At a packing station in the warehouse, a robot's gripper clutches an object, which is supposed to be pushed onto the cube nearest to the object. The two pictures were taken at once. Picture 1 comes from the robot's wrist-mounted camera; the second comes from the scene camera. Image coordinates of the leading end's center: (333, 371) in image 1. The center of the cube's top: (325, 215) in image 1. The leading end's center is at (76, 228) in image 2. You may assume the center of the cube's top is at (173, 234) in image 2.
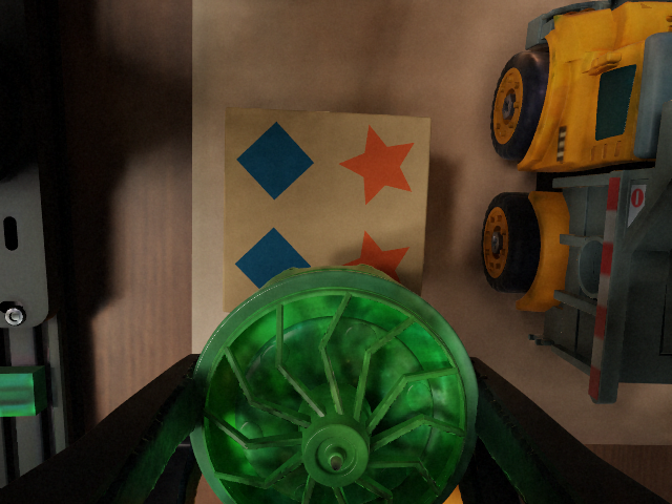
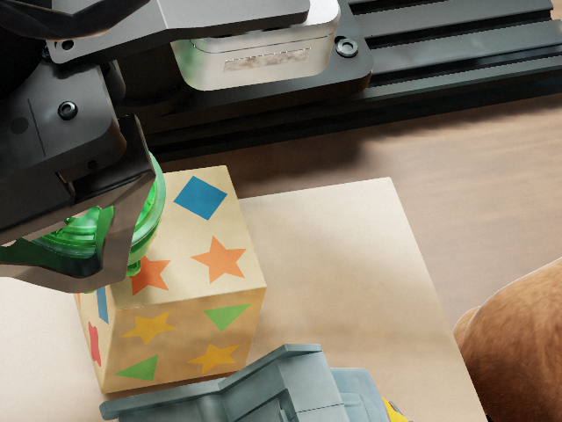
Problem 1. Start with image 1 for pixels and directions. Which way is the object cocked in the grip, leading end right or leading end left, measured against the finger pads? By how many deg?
0°

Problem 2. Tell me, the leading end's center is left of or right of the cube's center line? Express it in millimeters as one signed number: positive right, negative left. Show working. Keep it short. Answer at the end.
Leading end at (333, 371), cube at (325, 215)
Gap along the axis ≈ 14.5 mm
Pushed straight on, it lands at (331, 351)
Its miss has a component of 5.4 px right
Scale that way ≈ 4.1 px/mm
Offset = 5.4 / 4.1 = 1.3 mm
Answer: 1.3

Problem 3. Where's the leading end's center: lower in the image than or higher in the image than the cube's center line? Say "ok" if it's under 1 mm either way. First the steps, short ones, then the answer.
Leading end at (333, 371), cube at (325, 215)
Gap along the axis ≈ 14.5 mm
Pushed straight on, it lands at (331, 351)
Its miss has a component of 135.4 px down in the image
Scale that way ≈ 4.05 px/mm
Offset = 135.4 / 4.05 = 33.4 mm
Answer: Lower

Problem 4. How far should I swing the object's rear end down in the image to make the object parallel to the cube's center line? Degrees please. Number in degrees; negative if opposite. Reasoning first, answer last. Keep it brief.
Leading end at (333, 371)
30 mm back along its center line: (335, 441)
If it were straight, that would be at (339, 440)
The difference has a component of 1.7 px down in the image
At about 6.11 px/mm, that's 1.7 / 6.11 = 0.3 mm
Its rear end leans asin(0.3 / 30) = 1° that way, so its leading end points up in the image
Answer: -1
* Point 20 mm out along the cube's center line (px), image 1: (327, 219)
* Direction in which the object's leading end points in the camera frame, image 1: [-0.02, -0.12, 0.99]
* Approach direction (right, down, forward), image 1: [-0.04, -0.11, 0.99]
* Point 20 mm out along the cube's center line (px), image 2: (180, 196)
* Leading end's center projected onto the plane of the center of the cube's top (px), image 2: (72, 255)

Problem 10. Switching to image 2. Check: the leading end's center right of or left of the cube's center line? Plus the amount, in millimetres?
Left, 30.0 mm
